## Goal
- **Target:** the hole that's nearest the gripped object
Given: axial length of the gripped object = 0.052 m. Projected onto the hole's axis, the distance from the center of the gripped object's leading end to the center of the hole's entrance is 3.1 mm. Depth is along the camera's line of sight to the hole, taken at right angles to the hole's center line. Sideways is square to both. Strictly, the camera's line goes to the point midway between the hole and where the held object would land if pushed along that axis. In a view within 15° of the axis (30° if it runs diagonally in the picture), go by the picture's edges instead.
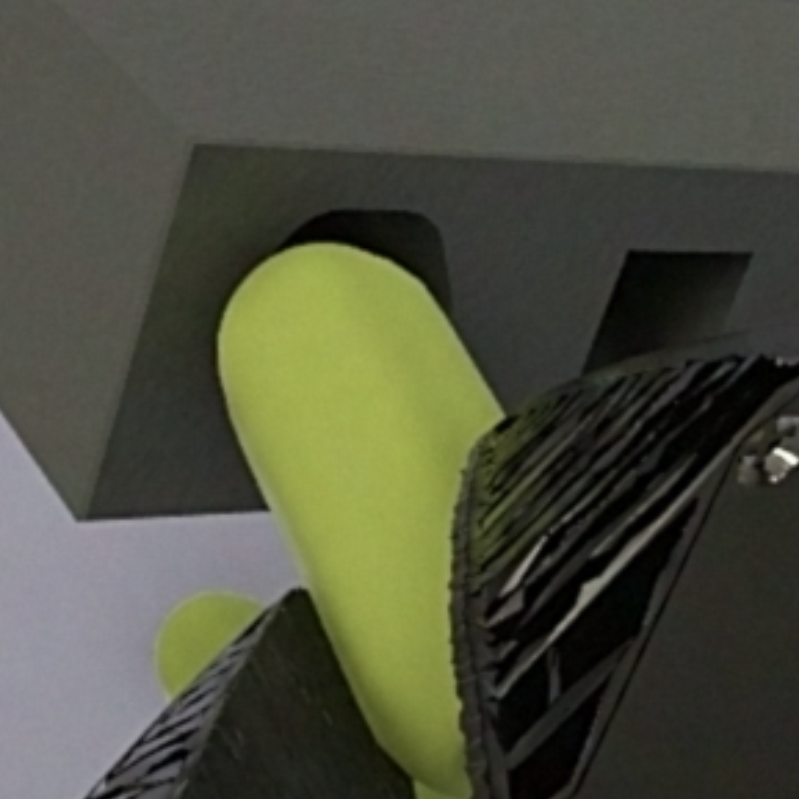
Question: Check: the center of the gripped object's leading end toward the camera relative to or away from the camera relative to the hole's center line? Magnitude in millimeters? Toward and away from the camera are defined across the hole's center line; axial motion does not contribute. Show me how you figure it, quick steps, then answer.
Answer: Leading end at (300, 302), hole at (338, 325)
Gap along the axis ≈ 3.1 mm
Pushed straight in, it lands at (284, 285)
Its miss has a component of 66.2 px toward the camera
Scale that way ≈ 7.91 px/mm
Offset = 66.2 / 7.91 = 8.4 mm
Final answer: Toward, 8.4 mm
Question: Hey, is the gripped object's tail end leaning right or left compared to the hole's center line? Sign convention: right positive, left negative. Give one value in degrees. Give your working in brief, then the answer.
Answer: Leading end at (300, 302)
30 mm back along its center line: (421, 534)
If it were straight, that would be at (482, 493)
The difference has a component of 71.8 px left
At about 12.75 px/mm, that's 71.8 / 12.75 = 5.6 mm
Its tail end leans asin(5.6 / 30) = 11° that way, so its leading end points right
Final answer: -11
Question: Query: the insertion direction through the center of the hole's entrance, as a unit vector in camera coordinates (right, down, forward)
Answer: [-0.45, -0.48, 0.75]
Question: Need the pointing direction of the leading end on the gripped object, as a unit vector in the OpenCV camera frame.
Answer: [-0.29, -0.58, 0.76]
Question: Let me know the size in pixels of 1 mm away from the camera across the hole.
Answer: 7.7
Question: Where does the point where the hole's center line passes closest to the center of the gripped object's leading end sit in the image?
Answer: (355, 342)
